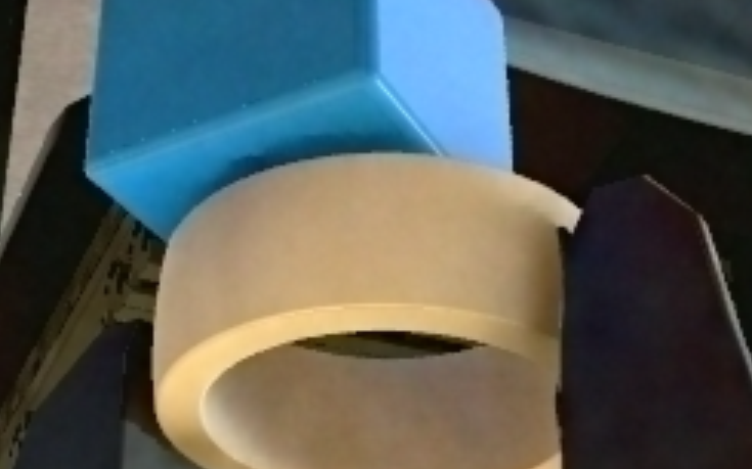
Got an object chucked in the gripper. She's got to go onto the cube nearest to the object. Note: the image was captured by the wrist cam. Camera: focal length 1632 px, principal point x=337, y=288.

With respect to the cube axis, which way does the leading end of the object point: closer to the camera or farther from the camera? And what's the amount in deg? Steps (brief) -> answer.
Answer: Leading end at x=387, y=276
10 mm back along its center line: x=388, y=372
If it were straight, that would be at x=390, y=371
The difference has a component of 0.4 px farther from the camera
At about 5.27 px/mm, that's 0.4 / 5.27 = 0.1 mm
Its tail end leans asin(0.1 / 10) = 1° that way, so its leading end points closer to the camera
So: closer, 1°
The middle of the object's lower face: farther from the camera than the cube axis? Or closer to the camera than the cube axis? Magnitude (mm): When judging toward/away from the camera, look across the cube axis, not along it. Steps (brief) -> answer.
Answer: Leading end at x=387, y=276, cube at x=308, y=217
Gap along the axis ≈ 2.7 mm
Pushed straight on, it lands at x=387, y=251
Its miss has a component of 34.9 px farther from the camera
Scale that way ≈ 5.92 px/mm
Offset = 34.9 / 5.92 = 5.9 mm
So: farther, 5.9 mm
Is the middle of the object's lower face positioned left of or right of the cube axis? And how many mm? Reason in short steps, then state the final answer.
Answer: Leading end at x=387, y=276, cube at x=308, y=217
Gap along the axis ≈ 2.7 mm
Pushed straight on, it lands at x=387, y=251
Its miss has a component of 78.1 px right
Scale that way ≈ 10.93 px/mm
Offset = 78.1 / 10.93 = 7.1 mm
So: right, 7.1 mm
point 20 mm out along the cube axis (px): x=308, y=417
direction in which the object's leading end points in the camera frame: [0.01, -0.86, 0.51]
